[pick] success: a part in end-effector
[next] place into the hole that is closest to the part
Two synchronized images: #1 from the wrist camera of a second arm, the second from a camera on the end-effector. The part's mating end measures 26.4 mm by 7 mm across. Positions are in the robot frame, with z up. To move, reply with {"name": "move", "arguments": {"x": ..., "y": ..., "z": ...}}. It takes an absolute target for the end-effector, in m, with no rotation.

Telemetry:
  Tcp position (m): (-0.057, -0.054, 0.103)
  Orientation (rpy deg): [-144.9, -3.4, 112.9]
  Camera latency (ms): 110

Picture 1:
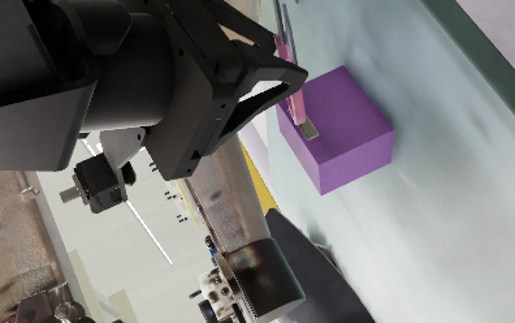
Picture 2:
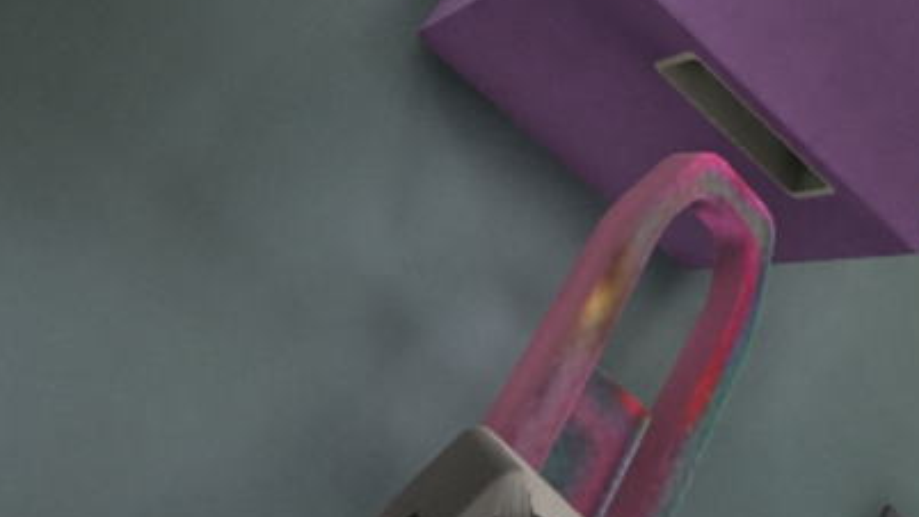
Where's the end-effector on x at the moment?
-0.057 m
